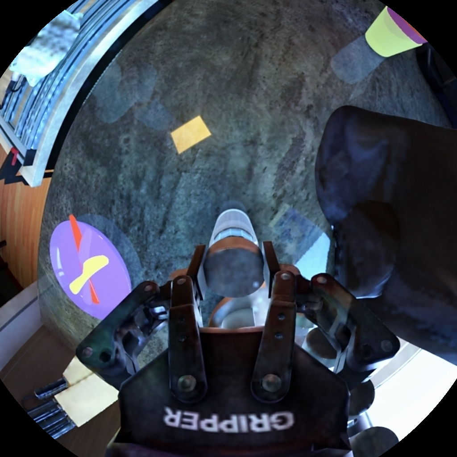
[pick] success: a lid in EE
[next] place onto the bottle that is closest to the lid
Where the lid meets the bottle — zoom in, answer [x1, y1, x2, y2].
[180, 210, 290, 320]
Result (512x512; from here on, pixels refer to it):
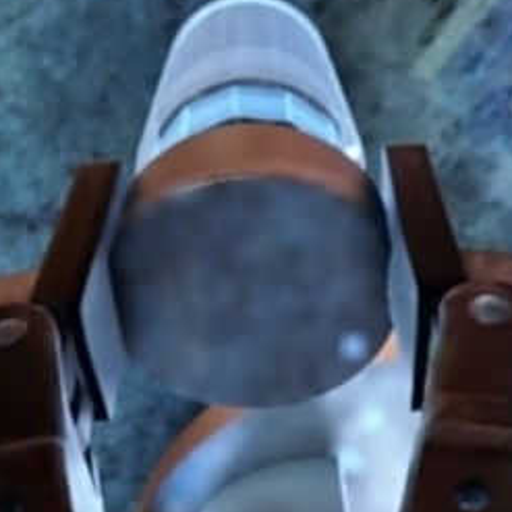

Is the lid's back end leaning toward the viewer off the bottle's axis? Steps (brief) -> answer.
If it were straight, the lid would be seen about 27° from end-on
It's seen about 35° from end-on
Its back end leans 35 - 27 = 8° away from the viewer, so its leading end points toward the viewer
=> No

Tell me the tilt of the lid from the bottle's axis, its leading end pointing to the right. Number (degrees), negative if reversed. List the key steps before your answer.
Leading end at (253, 244)
10 mm back along its center line: (252, 282)
If it were straight, that would be at (253, 274)
The difference has a component of 1.4 px to the left
At about 6.86 px/mm, that's 1.4 / 6.86 = 0.2 mm
Its back end leans asin(0.2 / 10) = 1° that way, so its leading end points to the right
=> 1
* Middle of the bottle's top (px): (251, 211)
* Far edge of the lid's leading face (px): (255, 347)
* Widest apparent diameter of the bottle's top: 216 px
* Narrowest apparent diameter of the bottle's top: 196 px
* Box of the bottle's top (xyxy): [143, 107, 359, 305]
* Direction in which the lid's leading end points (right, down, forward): [0.04, -0.41, 0.91]
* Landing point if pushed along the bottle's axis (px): (252, 212)
